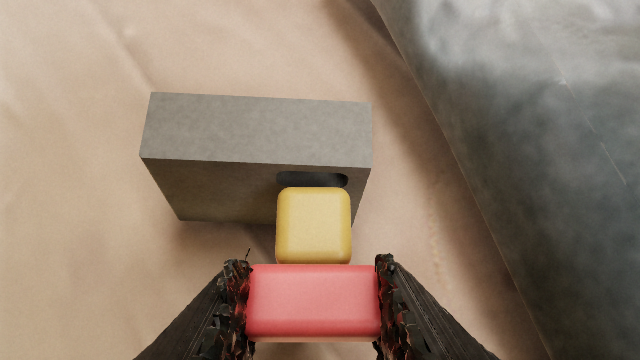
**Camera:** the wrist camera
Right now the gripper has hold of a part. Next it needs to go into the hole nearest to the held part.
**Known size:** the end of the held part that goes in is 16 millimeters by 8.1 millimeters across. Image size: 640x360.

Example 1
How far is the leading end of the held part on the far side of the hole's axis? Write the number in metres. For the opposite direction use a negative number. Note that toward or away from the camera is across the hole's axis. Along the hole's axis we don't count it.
-0.0018

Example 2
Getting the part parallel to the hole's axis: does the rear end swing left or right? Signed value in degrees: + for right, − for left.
-2

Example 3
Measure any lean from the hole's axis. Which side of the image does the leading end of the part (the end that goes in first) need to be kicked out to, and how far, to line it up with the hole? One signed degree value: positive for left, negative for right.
-2°

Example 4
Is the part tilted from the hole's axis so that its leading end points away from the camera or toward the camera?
Away

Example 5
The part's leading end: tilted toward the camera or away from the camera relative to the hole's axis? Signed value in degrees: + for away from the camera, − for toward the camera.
4

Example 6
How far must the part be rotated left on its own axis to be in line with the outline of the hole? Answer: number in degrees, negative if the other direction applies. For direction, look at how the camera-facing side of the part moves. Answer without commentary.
-2

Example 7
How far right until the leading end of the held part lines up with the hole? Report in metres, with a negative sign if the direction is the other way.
-0.0005
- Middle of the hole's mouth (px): (311,179)
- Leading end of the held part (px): (313,190)
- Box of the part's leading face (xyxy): [279, 183, 347, 197]
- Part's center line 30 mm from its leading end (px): (313,327)
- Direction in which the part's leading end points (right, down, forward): [-0.01, -0.88, 0.47]
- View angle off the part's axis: 63°
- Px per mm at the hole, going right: 4.3
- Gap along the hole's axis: 0.0034 m
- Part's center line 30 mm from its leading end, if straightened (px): (309,329)
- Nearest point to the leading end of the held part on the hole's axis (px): (311,193)
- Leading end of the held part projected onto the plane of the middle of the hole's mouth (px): (314,176)
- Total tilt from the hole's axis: 4°
